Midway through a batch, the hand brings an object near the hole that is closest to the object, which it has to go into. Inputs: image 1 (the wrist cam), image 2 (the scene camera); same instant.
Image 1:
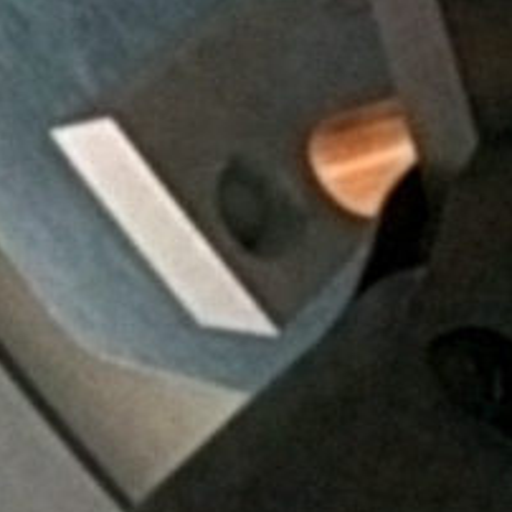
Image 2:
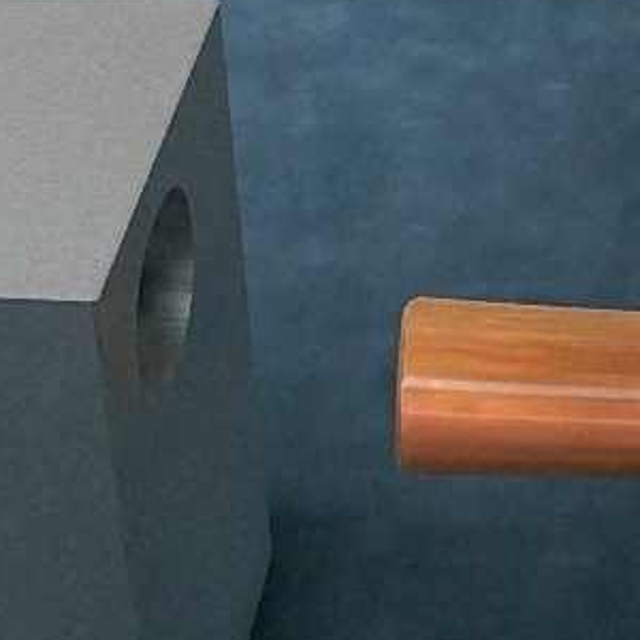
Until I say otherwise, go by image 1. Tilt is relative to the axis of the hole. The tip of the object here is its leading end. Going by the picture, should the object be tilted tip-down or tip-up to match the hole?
tip-up
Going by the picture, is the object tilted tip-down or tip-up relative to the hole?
tip-down
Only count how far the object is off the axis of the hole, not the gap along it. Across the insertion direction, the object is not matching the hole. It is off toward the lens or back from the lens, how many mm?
Back from the lens, 10.8 mm.
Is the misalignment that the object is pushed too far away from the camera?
Yes
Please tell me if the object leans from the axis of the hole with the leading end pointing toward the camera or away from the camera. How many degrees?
away, 1°
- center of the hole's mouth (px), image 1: (260, 205)
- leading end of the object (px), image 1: (349, 166)
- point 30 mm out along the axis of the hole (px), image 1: (315, 203)
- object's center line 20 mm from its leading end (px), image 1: (389, 154)
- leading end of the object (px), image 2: (400, 385)
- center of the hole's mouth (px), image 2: (166, 294)
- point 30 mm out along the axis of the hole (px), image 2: (391, 303)
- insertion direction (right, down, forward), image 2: [-0.95, -0.04, 0.31]
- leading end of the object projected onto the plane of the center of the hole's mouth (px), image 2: (177, 374)
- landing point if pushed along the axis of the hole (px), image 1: (291, 172)
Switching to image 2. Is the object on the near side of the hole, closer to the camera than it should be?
No
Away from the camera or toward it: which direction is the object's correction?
Toward the camera.
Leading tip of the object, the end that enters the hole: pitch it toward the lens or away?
Away
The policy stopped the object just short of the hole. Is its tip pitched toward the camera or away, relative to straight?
Its tip is pitched toward the camera.
